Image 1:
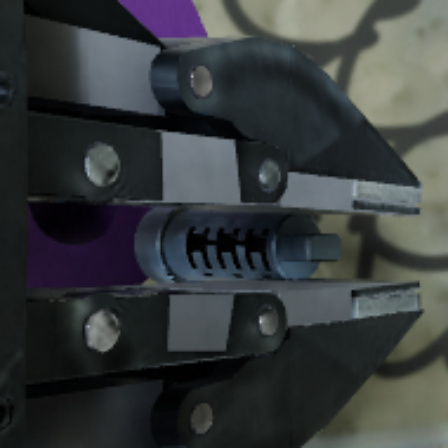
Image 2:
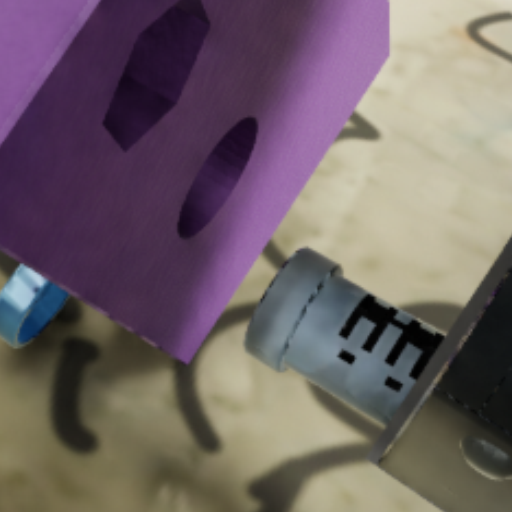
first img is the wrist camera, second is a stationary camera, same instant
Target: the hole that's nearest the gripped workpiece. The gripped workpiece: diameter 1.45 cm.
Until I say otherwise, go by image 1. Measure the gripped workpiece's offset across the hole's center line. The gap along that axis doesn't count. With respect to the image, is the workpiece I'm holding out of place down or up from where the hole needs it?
down

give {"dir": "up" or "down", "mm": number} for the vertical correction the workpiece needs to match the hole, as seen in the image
{"dir": "up", "mm": 8.1}

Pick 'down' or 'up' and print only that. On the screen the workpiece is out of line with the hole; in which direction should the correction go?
up

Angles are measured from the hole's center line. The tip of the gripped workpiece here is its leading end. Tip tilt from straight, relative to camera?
2° away from the camera.

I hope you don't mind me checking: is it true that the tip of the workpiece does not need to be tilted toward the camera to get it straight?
No

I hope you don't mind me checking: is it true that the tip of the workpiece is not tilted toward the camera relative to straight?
Yes

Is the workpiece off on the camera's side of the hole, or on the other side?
the other side

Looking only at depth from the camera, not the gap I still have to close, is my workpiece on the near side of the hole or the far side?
It's on the far side.

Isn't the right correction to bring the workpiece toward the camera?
Yes
